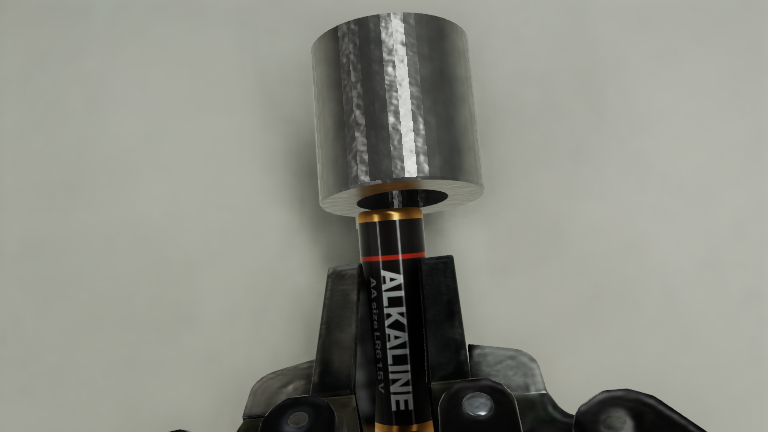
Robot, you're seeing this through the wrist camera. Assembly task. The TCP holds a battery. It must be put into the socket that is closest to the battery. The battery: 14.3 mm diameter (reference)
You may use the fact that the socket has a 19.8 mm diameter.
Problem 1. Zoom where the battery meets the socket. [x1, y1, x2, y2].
[260, 92, 600, 432]
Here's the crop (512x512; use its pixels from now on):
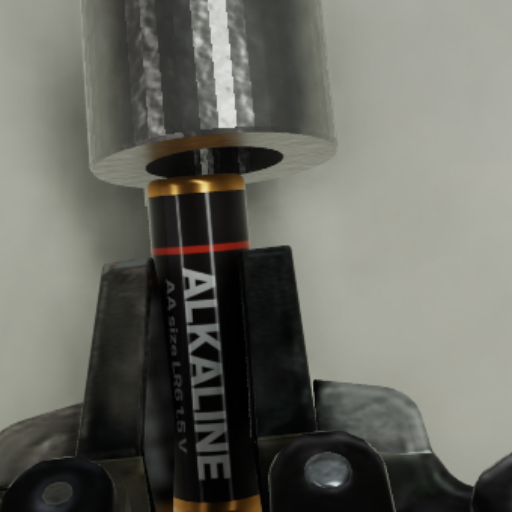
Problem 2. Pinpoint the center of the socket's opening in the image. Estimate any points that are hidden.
[214, 163]
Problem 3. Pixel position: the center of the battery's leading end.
[195, 177]
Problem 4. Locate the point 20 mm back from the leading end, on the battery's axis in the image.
[206, 318]
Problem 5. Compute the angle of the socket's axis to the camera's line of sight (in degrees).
77.6
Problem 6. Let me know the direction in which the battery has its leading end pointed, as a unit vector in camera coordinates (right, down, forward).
[-0.08, -1.00, 0.03]
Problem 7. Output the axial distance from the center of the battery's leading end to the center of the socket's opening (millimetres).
1.4
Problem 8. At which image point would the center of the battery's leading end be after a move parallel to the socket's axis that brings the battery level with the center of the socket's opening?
[194, 167]
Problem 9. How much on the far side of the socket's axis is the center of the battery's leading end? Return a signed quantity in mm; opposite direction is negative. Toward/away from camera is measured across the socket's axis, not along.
1.6
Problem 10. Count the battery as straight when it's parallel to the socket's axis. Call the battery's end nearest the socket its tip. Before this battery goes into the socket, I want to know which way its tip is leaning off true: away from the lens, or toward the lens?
Toward the lens
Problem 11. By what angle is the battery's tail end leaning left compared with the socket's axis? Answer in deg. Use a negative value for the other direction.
0.3
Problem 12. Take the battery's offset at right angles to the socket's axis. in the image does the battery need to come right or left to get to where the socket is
right
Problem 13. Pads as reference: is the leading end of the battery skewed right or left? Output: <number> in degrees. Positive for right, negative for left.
2.6
